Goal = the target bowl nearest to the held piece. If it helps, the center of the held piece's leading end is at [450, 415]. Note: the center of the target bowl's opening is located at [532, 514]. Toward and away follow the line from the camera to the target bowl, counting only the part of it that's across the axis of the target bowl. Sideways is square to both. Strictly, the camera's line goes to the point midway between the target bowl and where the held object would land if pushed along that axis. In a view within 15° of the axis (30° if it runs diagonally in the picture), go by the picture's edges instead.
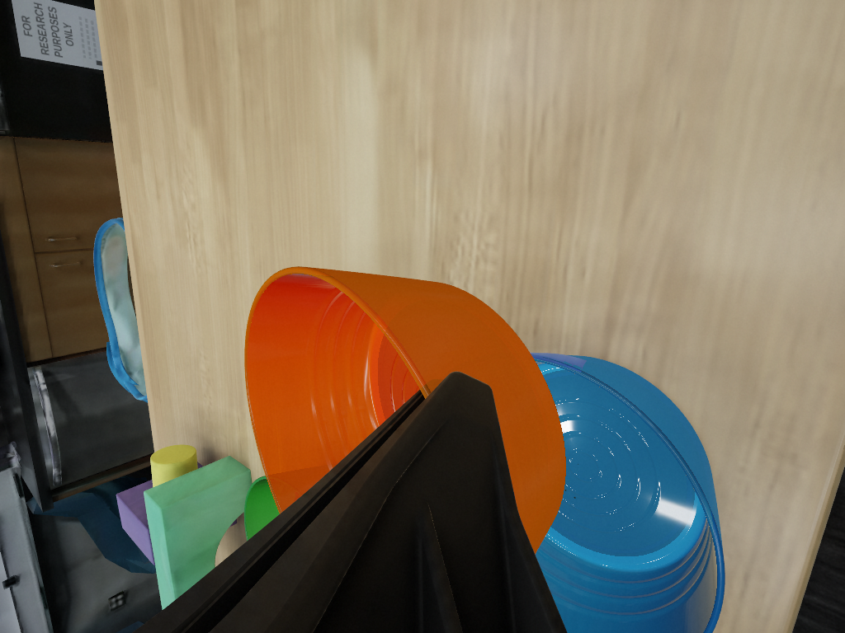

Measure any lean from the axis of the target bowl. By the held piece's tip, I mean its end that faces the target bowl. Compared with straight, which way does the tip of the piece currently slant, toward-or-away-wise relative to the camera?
Toward the camera

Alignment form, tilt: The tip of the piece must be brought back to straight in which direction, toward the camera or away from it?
The tip must be brought back 7.5° away from the camera.

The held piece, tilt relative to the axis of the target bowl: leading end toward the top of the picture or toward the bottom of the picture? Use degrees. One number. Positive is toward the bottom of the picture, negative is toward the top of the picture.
3.7

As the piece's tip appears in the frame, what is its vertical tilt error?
Tip tilted down
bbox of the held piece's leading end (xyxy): [371, 281, 568, 546]
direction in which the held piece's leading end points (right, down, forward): [0.75, -0.22, 0.62]
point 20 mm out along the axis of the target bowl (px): [502, 543]
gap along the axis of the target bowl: 16 mm
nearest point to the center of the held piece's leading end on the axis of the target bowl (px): [509, 536]
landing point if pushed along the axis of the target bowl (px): [476, 401]
